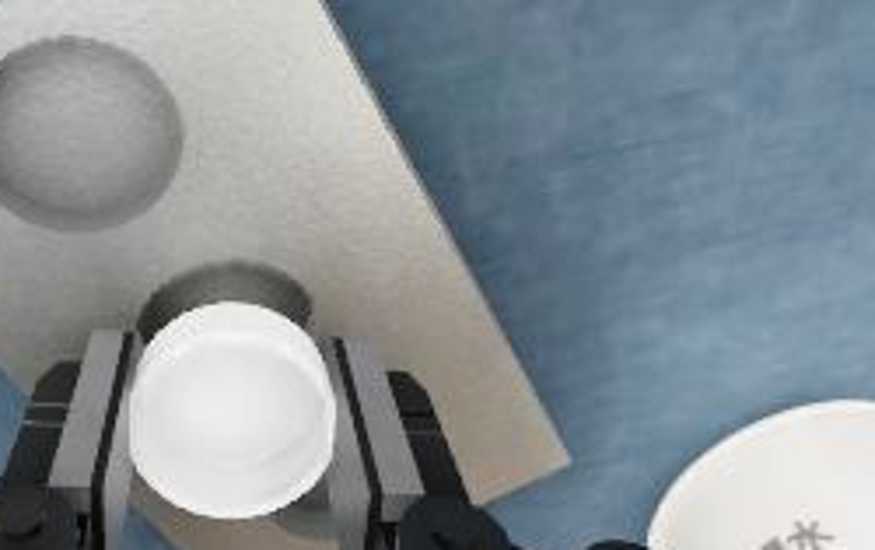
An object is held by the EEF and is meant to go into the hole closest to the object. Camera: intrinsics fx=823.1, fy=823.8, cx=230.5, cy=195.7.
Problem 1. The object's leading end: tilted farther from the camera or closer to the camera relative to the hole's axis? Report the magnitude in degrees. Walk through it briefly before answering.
If it were straight, the object would be seen about 42° from end-on
It's seen about 31° from end-on
Its rear end leans 42 - 31 = 11° closer to the camera, so its leading end points farther from the camera
Answer: farther, 11°
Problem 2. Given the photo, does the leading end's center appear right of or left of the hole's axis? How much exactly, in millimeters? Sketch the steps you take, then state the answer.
Leading end at (231, 384), hole at (227, 338)
Gap along the axis ≈ 12.2 mm
Pushed straight in, it lands at (224, 338)
Its miss has a component of 2.6 px left
Scale that way ≈ 5.57 px/mm
Offset = 2.6 / 5.57 = 0.5 mm
Answer: left, 0.5 mm
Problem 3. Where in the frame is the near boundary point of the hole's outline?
(216, 261)
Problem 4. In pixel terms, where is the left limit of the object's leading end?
(139, 394)
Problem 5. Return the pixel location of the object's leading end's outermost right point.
(323, 373)
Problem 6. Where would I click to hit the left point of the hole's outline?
(135, 351)
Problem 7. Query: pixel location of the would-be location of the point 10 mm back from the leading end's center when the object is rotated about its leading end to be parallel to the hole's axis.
(237, 427)
